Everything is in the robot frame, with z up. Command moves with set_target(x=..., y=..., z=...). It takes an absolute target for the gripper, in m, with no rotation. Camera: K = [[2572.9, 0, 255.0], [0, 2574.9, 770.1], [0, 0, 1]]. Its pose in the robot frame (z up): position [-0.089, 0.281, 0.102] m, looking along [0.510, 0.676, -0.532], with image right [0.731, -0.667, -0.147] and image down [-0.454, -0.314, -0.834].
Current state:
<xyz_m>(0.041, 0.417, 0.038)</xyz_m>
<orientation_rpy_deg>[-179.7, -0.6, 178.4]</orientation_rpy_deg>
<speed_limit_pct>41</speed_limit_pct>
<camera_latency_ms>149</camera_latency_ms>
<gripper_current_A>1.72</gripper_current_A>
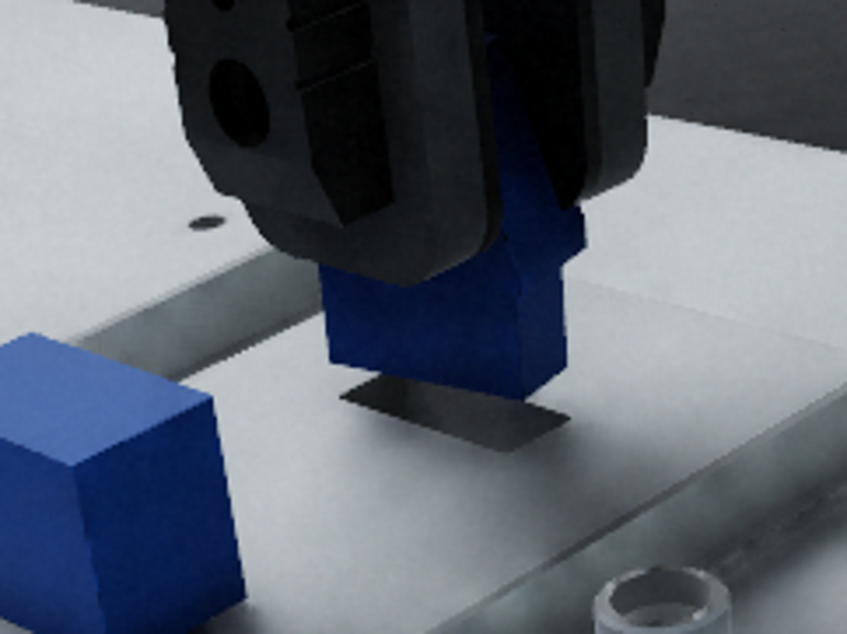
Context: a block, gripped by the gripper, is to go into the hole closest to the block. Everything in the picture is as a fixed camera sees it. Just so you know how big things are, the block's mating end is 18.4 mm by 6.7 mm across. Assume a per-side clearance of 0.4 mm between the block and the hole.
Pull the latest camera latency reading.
149 ms
